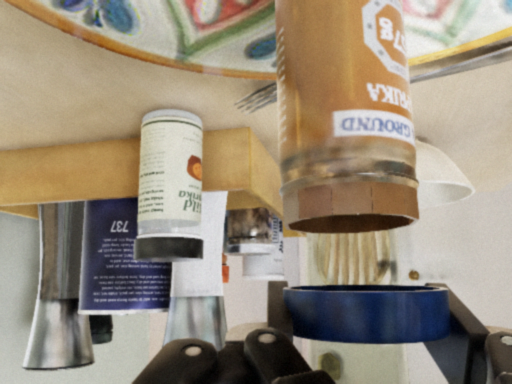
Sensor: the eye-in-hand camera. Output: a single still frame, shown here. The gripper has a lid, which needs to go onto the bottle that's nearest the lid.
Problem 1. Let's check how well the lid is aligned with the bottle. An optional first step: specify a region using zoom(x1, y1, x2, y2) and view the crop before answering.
zoom(232, 104, 512, 384)
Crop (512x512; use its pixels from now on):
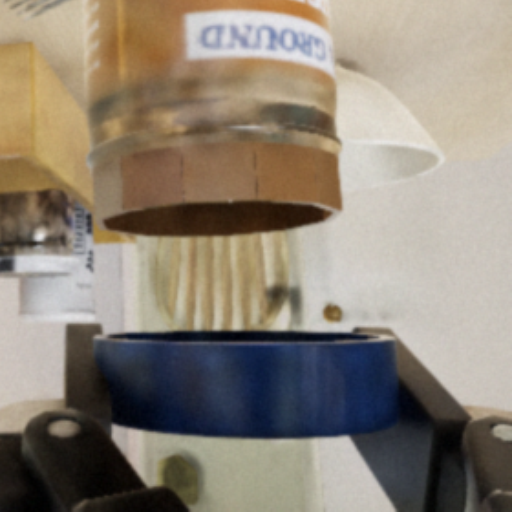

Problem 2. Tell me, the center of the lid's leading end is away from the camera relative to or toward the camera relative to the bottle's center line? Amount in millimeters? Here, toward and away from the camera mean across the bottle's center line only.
Unclear from this view: somewhere between 7 mm toward and 4 mm away. I'd look again from closer, or from another side.

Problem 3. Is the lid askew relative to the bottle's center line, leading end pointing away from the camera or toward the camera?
toward

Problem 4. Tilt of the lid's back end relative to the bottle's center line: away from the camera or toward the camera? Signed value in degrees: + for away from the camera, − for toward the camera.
3

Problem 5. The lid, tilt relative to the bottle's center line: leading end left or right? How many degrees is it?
1° right

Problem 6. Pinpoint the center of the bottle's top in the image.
(214, 222)

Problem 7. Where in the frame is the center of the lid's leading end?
(238, 336)

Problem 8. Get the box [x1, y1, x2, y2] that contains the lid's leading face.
[93, 330, 395, 343]

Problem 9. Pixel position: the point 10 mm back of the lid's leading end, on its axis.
(241, 395)

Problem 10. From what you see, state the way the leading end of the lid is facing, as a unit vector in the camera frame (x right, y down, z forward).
[-0.01, -0.99, 0.16]

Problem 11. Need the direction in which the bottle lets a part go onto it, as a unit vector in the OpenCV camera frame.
[-0.02, -0.98, 0.21]

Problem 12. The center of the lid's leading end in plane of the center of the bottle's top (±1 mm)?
no

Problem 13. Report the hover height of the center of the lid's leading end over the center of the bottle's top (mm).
21

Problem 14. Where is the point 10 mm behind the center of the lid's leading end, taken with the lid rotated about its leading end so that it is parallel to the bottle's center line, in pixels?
(242, 395)

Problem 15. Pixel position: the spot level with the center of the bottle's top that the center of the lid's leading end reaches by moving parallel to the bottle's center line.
(231, 219)
